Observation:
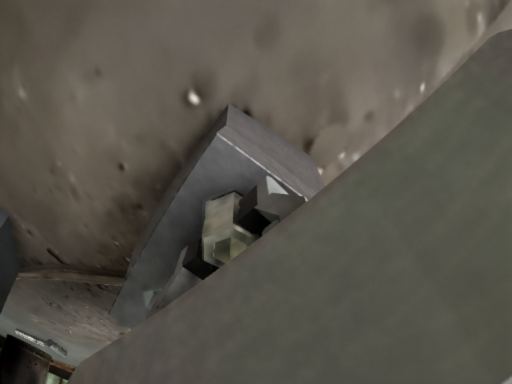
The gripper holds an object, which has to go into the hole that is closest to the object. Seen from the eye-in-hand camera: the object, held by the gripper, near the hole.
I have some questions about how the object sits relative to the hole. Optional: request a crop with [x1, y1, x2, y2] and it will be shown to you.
[160, 150, 300, 290]
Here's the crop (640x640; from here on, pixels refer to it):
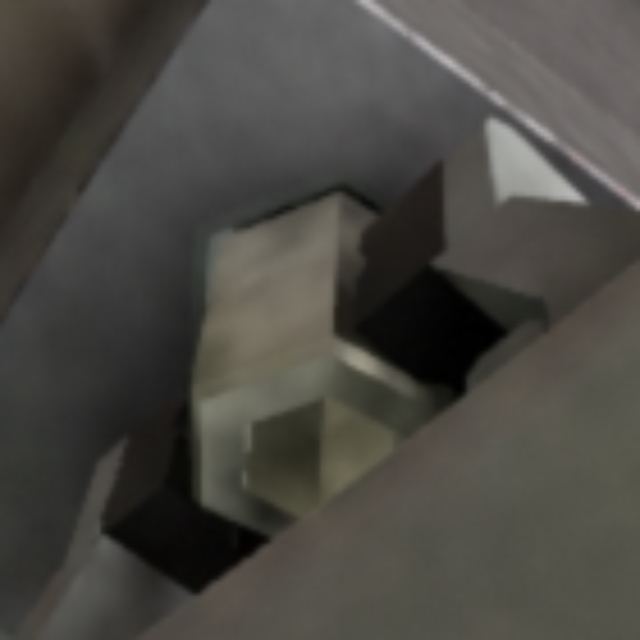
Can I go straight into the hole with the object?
Not yet. Swing the object's tail end 7° to the left and 6° toward the viewer, pivoting on its leading end. Shift the object 3.3 mm away from the viewer. Then slide it straight in.
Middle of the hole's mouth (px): (329, 319)
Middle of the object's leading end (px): (330, 303)
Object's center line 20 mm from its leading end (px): (323, 447)
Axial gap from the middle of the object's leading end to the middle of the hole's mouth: 2.9 mm
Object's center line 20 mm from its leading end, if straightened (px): (297, 420)
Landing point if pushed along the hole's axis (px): (334, 289)
